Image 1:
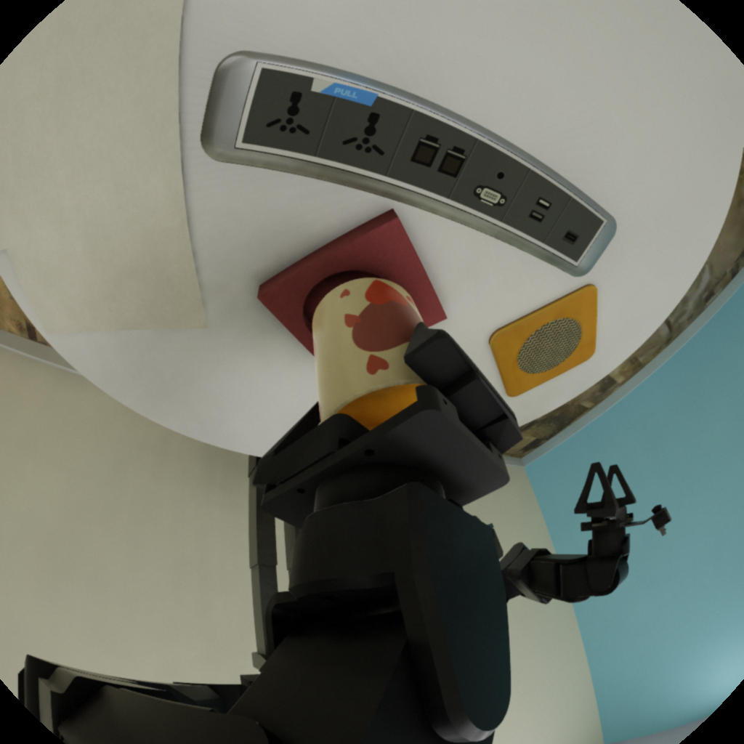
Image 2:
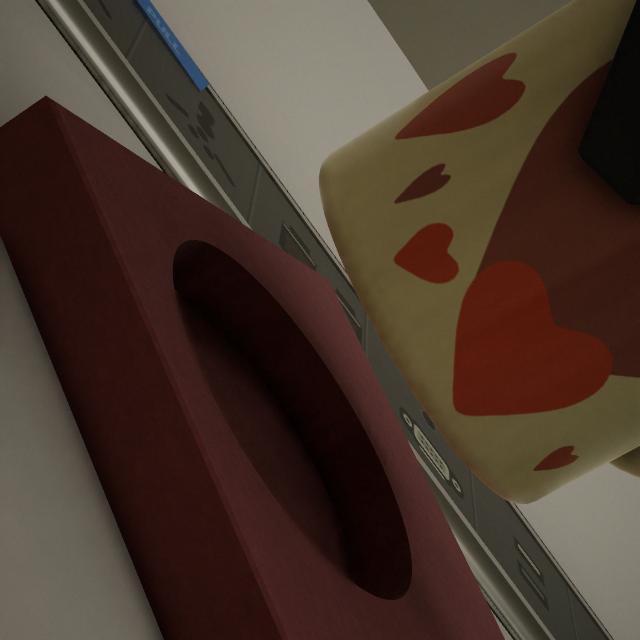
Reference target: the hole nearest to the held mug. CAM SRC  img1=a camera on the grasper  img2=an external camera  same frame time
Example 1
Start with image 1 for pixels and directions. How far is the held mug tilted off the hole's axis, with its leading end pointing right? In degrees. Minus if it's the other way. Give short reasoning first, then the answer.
Leading end at (364, 320)
50 mm back along its center line: (377, 367)
If it were straight, that would be at (374, 367)
The difference has a component of 2.2 px right
At about 1.51 px/mm, that's 2.2 / 1.51 = 1.5 mm
Its rear end leans asin(1.5 / 50) = 2° that way, so its leading end points left
Final answer: -2

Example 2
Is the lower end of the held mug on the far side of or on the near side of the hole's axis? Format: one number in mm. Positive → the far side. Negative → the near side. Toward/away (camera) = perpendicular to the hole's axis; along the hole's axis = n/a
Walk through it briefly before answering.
Image 1: leading end at (364, 320), hole at (350, 311)
Image 2: leading end at (420, 333), hole at (297, 416)
Let g be the gap along the axis, d the offset away from image 1's camera, and s the offset to the right in image 1
s ≈ 9.3 mm
In image 1 it looks 8.2 mm out along the axis: 0.61 g + 0.79 d - 0.02 s = 8.2
In image 2 it looks 29.5 mm out along the axis: 0.96 g - 0.19 d + 0.2 s = 29.5
Solving: g = 26.8 mm, d = -10.1 mm
Final answer: -10.1

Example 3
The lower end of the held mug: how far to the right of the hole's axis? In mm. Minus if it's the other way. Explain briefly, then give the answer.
Leading end at (364, 320), hole at (350, 311)
Gap along the axis ≈ 26.8 mm
Pushed straight in, it lands at (359, 300)
Its miss has a component of 11.2 px right
Scale that way ≈ 1.2 px/mm
Offset = 11.2 / 1.2 = 9.3 mm
Final answer: +9.3

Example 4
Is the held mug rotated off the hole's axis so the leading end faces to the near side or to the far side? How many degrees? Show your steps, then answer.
If it were straight, the held mug would be seen about 40° from end-on
It's seen about 41° from end-on
Its rear end leans 41 - 40 = 1° to the far side, so its leading end points to the near side
Final answer: Near side, 1 degree

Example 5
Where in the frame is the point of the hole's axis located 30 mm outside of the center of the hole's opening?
(354, 334)

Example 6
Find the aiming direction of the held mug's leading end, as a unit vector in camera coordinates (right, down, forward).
[-0.19, -0.74, 0.65]

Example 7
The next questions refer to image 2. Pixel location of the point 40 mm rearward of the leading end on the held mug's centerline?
(594, 232)

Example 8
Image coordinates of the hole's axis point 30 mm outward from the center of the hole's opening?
(425, 337)

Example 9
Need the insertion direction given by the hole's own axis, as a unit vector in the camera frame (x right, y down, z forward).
[-0.82, 0.52, 0.24]

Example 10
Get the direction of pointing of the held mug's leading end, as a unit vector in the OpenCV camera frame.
[-0.84, 0.49, 0.23]

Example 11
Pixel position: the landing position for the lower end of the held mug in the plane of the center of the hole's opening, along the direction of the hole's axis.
(310, 401)
